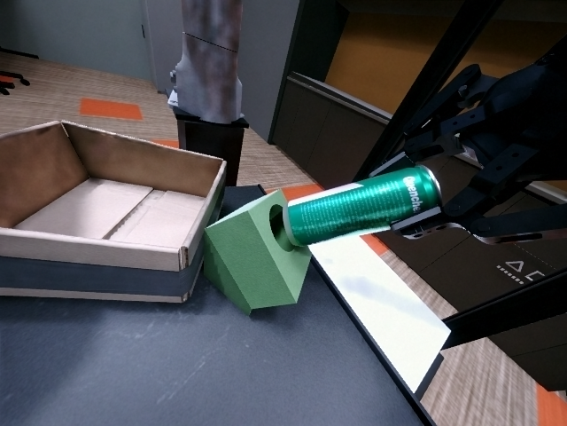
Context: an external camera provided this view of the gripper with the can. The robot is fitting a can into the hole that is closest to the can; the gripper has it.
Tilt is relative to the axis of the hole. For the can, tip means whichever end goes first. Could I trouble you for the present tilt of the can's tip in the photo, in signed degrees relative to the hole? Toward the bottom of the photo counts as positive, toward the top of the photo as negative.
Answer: -5°
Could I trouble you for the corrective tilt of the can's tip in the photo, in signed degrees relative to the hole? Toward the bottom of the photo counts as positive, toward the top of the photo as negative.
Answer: +5°
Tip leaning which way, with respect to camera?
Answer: Toward the camera.
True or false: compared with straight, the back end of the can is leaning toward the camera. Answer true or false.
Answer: false
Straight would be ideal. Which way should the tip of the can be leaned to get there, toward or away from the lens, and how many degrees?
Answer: Away from the lens, 8°
